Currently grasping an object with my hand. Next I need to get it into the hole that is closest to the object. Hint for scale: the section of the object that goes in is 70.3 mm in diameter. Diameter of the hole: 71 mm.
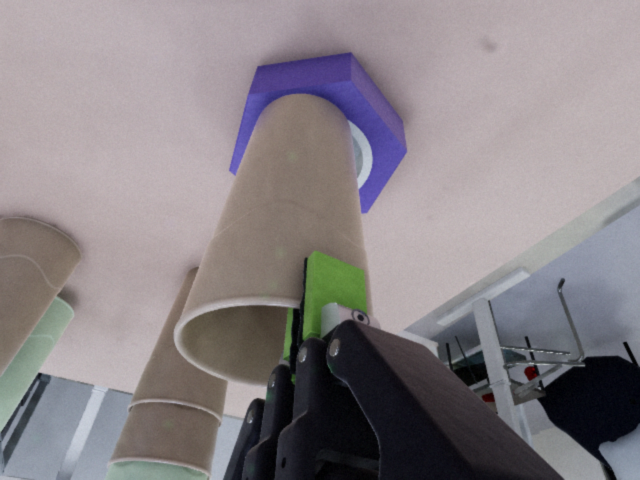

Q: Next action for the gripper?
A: Shift the object 9.9 mm to the right and 21.8 mm further from the camera. Then guide it straight in.
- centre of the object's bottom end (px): [303, 136]
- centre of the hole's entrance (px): [314, 161]
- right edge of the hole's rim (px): [362, 167]
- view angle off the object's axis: 36°
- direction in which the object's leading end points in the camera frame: [0.05, -0.77, 0.64]
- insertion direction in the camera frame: [0.05, -0.75, 0.66]
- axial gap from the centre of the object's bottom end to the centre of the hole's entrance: 1.2 mm
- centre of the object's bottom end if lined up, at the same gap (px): [314, 162]
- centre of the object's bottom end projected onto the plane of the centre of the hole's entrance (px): [304, 135]
